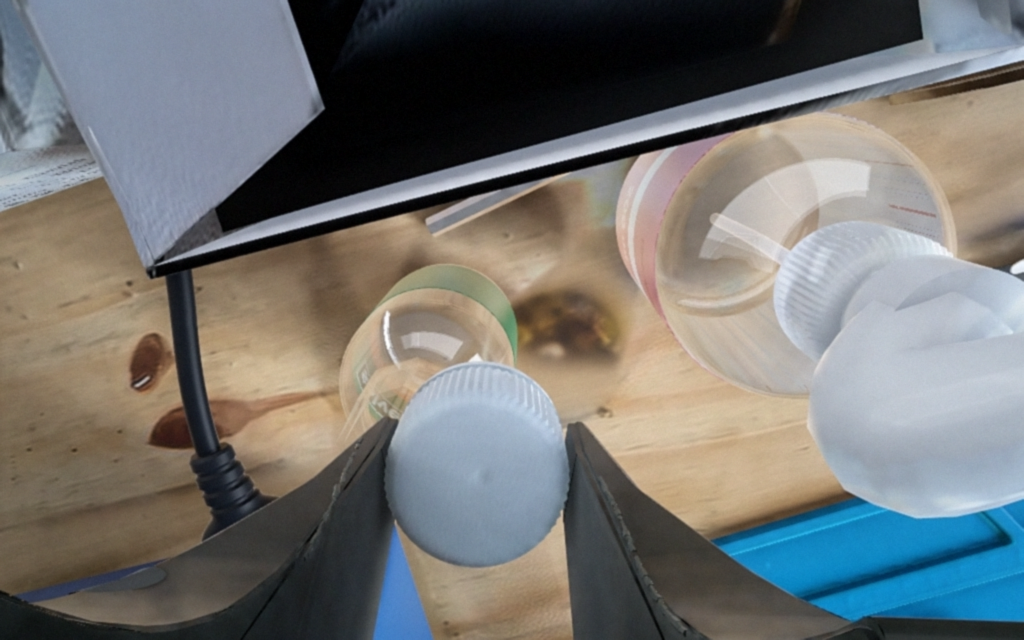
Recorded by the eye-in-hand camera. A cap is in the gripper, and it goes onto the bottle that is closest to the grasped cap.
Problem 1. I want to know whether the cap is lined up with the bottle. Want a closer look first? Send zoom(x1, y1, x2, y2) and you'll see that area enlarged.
zoom(230, 110, 730, 610)
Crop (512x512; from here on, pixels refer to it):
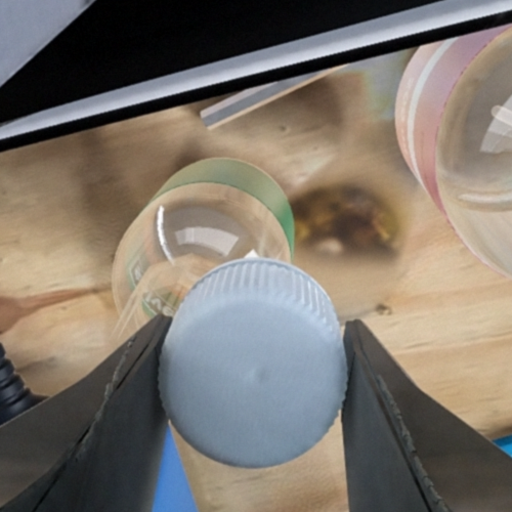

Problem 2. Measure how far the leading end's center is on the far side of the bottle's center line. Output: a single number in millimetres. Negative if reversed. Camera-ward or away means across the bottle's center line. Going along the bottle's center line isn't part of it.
-8.8

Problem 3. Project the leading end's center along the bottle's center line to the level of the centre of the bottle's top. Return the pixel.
(258, 324)

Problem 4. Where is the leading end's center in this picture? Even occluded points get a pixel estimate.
(256, 338)

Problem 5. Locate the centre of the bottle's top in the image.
(174, 345)

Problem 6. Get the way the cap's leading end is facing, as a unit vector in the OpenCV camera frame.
[-0.01, -0.16, 0.99]

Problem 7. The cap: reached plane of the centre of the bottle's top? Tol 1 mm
No

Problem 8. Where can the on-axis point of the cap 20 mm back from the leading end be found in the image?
(252, 376)

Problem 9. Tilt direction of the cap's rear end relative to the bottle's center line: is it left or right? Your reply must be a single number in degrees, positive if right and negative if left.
0

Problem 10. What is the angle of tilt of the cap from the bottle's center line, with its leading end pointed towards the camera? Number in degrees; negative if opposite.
-5
